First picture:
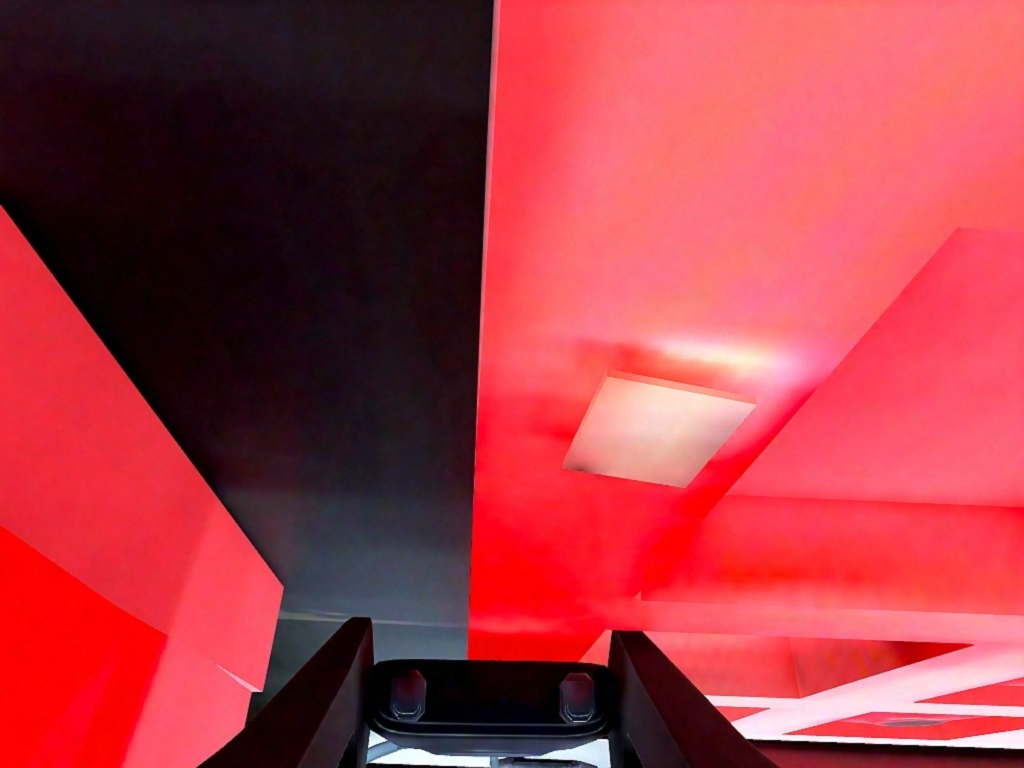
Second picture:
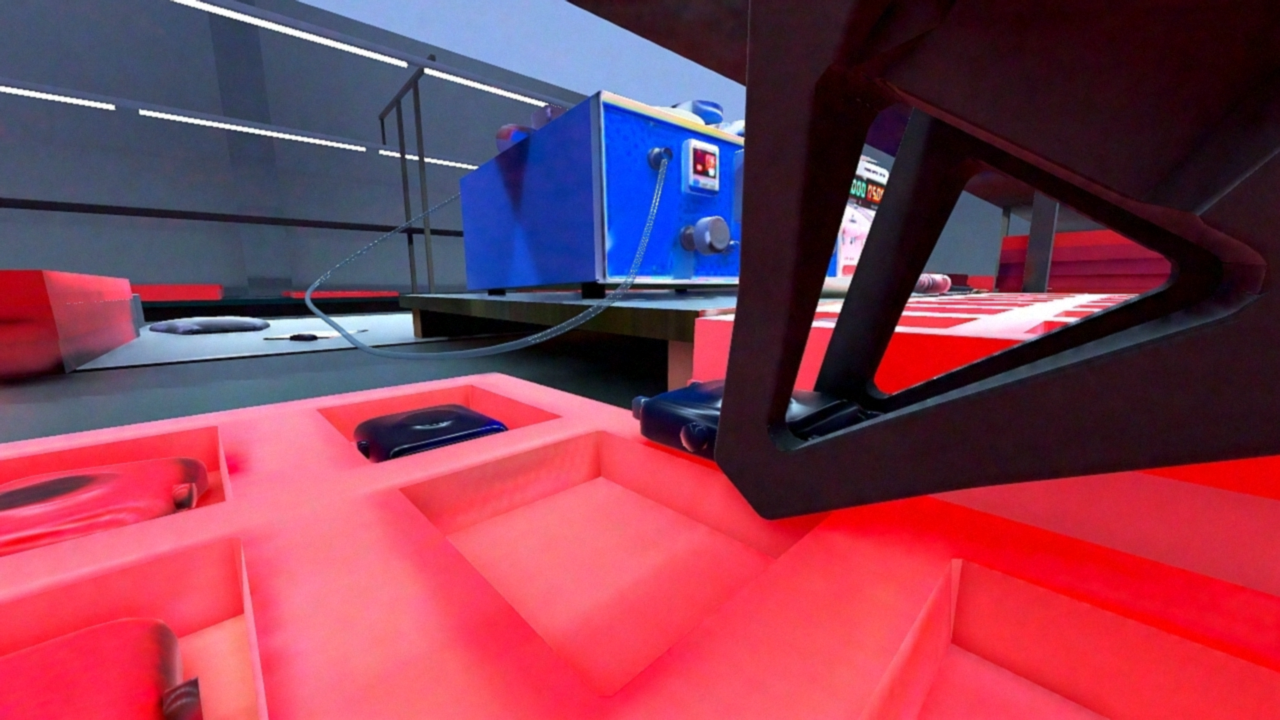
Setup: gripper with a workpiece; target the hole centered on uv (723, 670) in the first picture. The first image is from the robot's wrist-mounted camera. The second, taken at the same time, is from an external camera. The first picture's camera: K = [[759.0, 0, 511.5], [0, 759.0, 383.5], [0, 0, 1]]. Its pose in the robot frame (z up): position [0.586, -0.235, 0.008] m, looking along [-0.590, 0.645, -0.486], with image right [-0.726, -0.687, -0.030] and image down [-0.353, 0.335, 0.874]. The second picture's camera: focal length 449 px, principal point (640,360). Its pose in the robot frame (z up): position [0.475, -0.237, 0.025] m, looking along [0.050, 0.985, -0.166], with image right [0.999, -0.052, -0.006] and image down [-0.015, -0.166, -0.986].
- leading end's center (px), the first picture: (489,678)
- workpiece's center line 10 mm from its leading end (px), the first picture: (487,751)
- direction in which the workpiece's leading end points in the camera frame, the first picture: [0.01, -0.88, 0.47]
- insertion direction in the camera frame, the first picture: [0.03, -0.87, 0.49]
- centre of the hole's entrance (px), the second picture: (601,500)
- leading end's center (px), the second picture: (747,437)
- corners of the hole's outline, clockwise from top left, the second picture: (396,488), (601,429), (836,514), (603,707)
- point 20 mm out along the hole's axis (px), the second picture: (599,388)
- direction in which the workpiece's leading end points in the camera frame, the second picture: [0.03, 0.99, 0.17]
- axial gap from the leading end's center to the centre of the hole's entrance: 3.2 mm
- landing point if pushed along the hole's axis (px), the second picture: (746,451)
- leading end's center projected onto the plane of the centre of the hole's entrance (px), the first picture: (490,656)

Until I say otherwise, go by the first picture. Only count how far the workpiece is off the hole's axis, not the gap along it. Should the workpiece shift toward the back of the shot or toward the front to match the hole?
Toward the back

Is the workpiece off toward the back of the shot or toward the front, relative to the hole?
Toward the front

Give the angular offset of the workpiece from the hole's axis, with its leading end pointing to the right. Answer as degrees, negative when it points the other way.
-1

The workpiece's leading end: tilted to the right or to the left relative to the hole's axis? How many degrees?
left, 1 deg

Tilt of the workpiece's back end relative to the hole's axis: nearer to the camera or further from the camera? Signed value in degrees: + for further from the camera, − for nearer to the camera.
1

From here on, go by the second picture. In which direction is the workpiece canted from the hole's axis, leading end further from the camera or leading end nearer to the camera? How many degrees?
0 deg
